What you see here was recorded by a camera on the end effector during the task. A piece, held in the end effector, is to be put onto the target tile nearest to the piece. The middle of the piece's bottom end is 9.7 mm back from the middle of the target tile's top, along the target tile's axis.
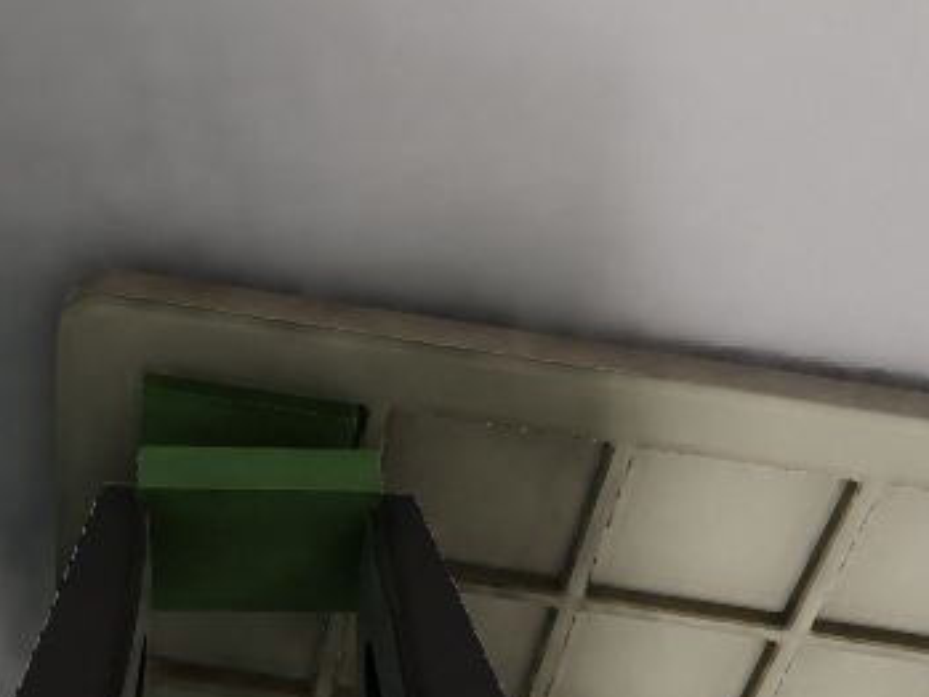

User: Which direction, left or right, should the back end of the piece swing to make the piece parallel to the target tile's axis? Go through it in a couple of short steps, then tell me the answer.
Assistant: Leading end at (257, 513)
10 mm back along its center line: (256, 593)
If it were straight, that would be at (244, 581)
The difference has a component of 14.5 px right
At about 9.47 px/mm, that's 14.5 / 9.47 = 1.5 mm
Its back end leans asin(1.5 / 10) = 9° that way, so its leading end points left
So: Left

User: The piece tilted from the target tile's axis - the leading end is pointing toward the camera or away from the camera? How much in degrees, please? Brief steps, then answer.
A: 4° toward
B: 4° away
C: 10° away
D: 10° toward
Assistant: Leading end at (257, 513)
10 mm back along its center line: (256, 593)
If it were straight, that would be at (244, 581)
The difference has a component of 11.8 px away from the camera
At about 6.44 px/mm, that's 11.8 / 6.44 = 1.8 mm
Its back end leans asin(1.8 / 10) = 10° that way, so its leading end points toward the camera
So: D

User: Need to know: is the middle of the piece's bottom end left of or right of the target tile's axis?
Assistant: Right

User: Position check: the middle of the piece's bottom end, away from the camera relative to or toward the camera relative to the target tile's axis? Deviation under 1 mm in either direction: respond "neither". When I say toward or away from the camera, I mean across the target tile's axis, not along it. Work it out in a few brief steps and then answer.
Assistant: Leading end at (257, 513), target tile at (239, 483)
Gap along the axis ≈ 9.7 mm
Pushed straight on, it lands at (269, 454)
Its miss has a component of 33.7 px toward the camera
Scale that way ≈ 6.15 px/mm
Offset = 33.7 / 6.15 = 5.5 mm
So: Toward

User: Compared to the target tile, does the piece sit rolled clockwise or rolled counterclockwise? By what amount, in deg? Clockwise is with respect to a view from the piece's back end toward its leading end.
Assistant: Counterclockwise, 3°

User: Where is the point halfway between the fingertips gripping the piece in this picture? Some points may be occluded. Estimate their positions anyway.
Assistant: (257, 520)

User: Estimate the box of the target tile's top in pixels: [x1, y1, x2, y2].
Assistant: [132, 386, 358, 571]

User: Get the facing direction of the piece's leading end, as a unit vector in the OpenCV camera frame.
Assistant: [-0.02, -0.72, 0.69]
